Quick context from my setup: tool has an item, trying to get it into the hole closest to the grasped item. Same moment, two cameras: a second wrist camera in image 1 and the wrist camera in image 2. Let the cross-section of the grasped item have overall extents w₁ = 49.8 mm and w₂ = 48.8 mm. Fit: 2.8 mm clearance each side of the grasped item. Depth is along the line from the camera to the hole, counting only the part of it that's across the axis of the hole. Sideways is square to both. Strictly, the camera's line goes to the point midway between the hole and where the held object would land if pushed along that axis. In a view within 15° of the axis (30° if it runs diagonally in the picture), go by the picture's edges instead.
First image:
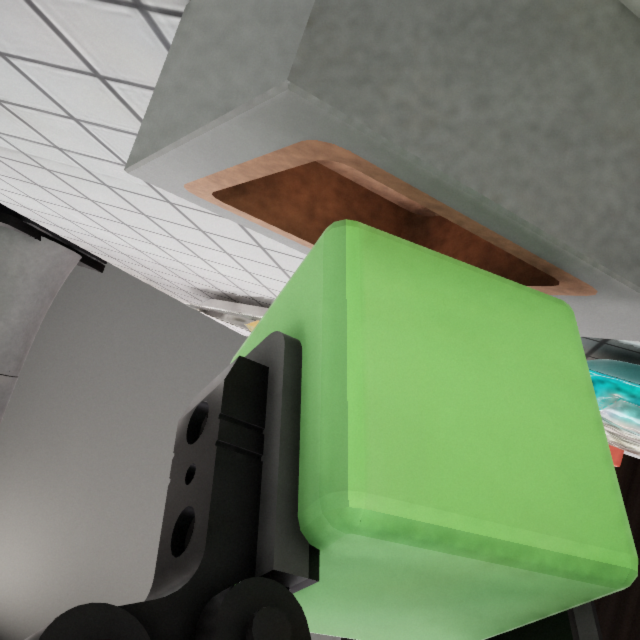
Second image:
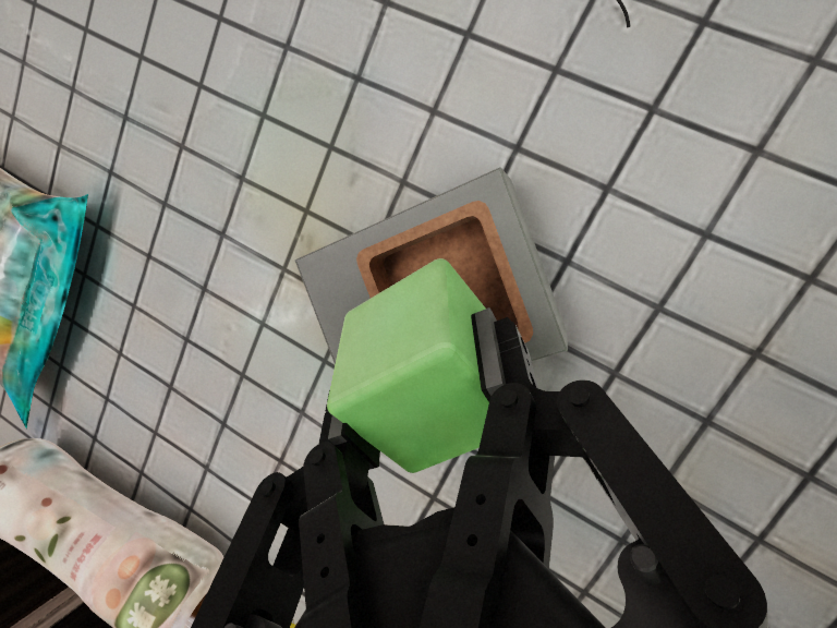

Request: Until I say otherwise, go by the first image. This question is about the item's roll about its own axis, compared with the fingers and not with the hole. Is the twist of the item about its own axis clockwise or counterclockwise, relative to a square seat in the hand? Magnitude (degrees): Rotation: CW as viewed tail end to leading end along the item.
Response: Counterclockwise, 9°

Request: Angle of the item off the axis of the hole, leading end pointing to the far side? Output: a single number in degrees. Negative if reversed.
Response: 31

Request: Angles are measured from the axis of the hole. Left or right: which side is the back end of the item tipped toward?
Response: Right

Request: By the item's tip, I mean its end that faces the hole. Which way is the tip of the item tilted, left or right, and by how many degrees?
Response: Left, 16 degrees

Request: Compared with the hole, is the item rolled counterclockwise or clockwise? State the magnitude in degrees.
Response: Counterclockwise, 9°

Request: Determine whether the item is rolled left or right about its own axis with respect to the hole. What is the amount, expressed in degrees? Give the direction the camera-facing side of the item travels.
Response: Left, 9°

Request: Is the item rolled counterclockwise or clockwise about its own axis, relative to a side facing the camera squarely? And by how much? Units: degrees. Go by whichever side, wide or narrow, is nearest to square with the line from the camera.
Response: Clockwise, 33°

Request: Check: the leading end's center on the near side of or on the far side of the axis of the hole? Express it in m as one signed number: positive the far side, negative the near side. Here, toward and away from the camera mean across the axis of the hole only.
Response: -0.004
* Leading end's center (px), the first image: (391,330)
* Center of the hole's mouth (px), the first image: (374,237)
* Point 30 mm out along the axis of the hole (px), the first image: (328,378)
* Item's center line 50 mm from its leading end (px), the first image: (406,598)
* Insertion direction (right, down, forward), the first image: [0.31, -0.94, 0.12]
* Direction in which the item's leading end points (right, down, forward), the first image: [0.02, -0.79, 0.61]
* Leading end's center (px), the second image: (426,322)
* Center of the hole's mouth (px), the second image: (440,294)
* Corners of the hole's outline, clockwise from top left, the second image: (366,259), (477,212), (521,332), (407,368)
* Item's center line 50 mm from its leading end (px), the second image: (426,420)
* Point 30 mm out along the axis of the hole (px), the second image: (421,302)
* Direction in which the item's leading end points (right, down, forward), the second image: [0.01, -0.63, 0.77]
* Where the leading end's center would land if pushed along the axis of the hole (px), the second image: (437,315)
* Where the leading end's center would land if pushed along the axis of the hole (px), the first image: (418,244)
